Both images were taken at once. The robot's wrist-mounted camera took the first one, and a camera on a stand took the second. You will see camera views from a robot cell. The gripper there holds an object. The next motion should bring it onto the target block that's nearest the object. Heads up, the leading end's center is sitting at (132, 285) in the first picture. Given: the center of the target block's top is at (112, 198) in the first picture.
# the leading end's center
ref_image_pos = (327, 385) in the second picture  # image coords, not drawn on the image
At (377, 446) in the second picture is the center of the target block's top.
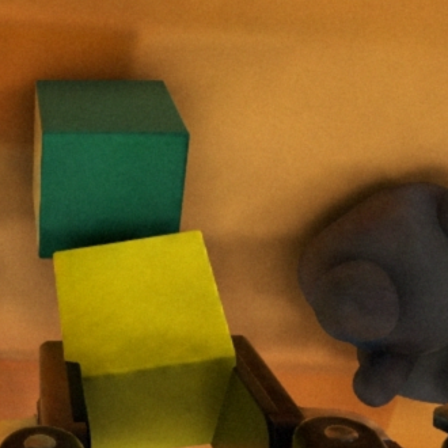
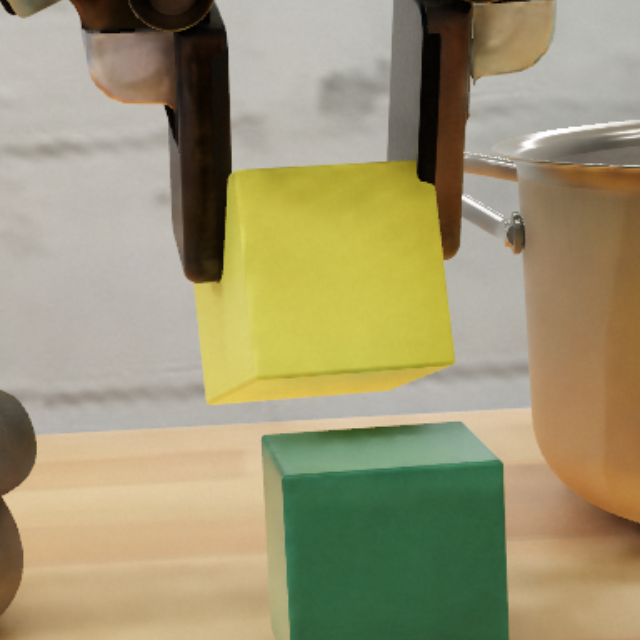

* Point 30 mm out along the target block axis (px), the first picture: (133, 284)
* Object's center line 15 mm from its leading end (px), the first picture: (143, 346)
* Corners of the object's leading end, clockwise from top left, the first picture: (52, 250), (200, 227), (204, 316), (71, 336)
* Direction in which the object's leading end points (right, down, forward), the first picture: [-0.05, -0.67, 0.74]
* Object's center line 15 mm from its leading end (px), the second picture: (316, 282)
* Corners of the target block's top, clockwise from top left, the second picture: (259, 433), (464, 419), (505, 460), (280, 476)
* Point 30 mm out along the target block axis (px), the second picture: (367, 227)
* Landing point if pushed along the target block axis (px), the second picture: (329, 425)
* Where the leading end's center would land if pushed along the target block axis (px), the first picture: (128, 269)

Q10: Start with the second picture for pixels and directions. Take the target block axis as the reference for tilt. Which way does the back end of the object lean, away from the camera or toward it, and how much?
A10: Away from the camera, 16 degrees.

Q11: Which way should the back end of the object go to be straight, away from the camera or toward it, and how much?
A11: Toward the camera, 16 degrees.

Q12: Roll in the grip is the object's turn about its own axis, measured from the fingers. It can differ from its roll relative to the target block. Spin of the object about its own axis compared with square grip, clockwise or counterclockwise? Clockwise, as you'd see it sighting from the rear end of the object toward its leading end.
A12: Counterclockwise

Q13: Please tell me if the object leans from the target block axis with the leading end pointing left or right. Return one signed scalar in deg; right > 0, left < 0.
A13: 4

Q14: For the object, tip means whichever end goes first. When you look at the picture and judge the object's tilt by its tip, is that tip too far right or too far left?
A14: The tip is too far right.

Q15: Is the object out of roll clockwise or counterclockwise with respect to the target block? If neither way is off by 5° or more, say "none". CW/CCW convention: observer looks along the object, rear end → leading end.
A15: Counterclockwise

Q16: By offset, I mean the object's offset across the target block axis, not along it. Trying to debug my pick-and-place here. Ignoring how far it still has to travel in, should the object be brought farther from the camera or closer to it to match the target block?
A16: Closer
